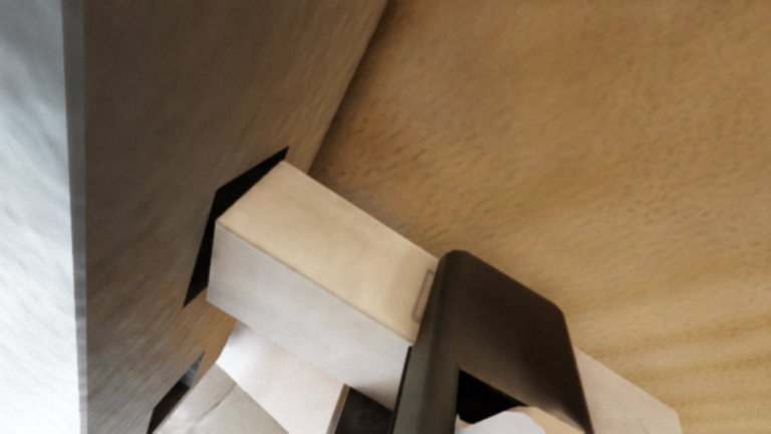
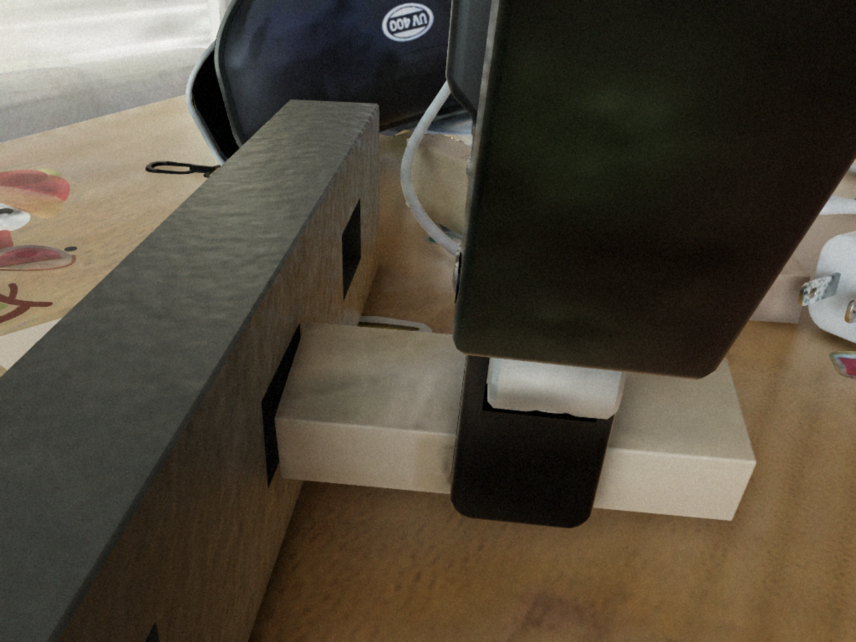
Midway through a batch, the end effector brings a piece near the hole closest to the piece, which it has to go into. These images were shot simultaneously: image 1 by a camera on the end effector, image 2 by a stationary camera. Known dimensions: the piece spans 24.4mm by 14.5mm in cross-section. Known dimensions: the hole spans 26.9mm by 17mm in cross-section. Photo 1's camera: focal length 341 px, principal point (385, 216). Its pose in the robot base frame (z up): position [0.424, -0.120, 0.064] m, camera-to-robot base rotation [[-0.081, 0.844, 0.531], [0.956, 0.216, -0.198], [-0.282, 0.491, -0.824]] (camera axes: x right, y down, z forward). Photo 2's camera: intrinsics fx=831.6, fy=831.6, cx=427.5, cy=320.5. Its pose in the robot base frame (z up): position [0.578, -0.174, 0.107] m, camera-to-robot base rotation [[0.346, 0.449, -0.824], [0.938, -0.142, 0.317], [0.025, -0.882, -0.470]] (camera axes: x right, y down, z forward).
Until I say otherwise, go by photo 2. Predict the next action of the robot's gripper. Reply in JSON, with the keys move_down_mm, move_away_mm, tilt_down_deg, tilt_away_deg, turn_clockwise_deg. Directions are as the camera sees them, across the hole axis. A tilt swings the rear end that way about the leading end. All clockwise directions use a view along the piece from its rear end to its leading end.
{"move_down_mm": 0.7, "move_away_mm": 0.1, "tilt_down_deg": -1, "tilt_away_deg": -1, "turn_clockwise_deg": 12}
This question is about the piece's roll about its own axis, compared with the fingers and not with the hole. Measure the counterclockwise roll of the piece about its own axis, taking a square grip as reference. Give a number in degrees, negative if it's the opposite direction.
10
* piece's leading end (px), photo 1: (241, 234)
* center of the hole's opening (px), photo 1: (235, 227)
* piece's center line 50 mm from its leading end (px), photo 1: (500, 394)
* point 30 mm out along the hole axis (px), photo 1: (391, 329)
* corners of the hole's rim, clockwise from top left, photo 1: (216, 189), (290, 144), (246, 250), (181, 309)
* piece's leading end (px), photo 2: (293, 397)
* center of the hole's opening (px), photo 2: (284, 401)
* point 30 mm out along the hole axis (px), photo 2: (457, 413)
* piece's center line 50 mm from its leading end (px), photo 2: (583, 423)
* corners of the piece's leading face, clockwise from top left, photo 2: (305, 320), (309, 380), (280, 479), (273, 418)
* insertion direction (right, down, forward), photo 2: [-1.00, -0.06, 0.06]
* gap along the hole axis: 1.5 mm
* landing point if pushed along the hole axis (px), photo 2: (285, 396)
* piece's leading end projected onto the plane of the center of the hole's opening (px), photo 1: (233, 228)
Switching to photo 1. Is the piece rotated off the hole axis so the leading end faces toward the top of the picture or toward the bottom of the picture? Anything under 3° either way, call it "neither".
neither
